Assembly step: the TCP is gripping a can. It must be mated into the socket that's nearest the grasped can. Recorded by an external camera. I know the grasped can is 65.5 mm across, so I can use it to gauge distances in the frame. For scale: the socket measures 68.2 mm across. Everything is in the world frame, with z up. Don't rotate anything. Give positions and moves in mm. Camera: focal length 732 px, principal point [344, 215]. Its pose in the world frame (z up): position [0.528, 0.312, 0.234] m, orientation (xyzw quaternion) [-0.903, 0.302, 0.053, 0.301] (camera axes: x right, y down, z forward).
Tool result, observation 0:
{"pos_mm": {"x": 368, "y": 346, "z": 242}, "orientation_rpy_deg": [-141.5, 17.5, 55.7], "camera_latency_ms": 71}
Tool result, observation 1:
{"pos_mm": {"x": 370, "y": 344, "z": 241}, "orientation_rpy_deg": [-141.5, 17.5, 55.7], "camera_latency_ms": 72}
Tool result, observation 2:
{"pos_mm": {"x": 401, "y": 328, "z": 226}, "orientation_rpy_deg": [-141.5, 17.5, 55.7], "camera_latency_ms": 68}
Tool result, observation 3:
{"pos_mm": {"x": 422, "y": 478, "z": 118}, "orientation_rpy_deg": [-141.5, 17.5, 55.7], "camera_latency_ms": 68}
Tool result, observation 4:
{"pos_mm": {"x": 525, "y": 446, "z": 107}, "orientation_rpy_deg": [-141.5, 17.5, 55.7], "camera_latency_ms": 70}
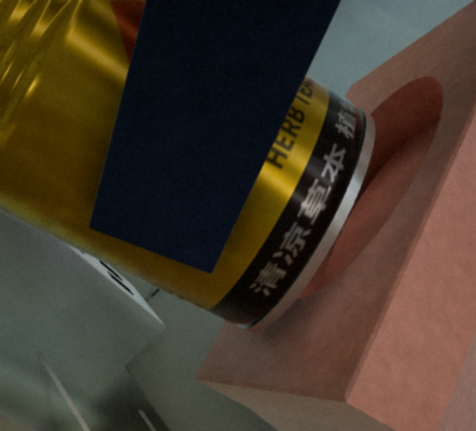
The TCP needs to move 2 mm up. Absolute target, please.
{"x": 525, "y": 446, "z": 109}
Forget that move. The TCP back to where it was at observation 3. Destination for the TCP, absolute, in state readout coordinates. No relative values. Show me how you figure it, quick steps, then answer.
Now at {"x": 525, "y": 446, "z": 107}
Move by {"x": -103, "y": 32, "z": 11}
x: 525 - 103 = 422
y: 446 + 32 = 478
z: 107 + 11 = 118
Answer: {"x": 422, "y": 478, "z": 118}
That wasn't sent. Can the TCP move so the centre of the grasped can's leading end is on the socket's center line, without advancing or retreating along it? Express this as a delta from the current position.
{"x": 14, "y": 1, "z": 6}
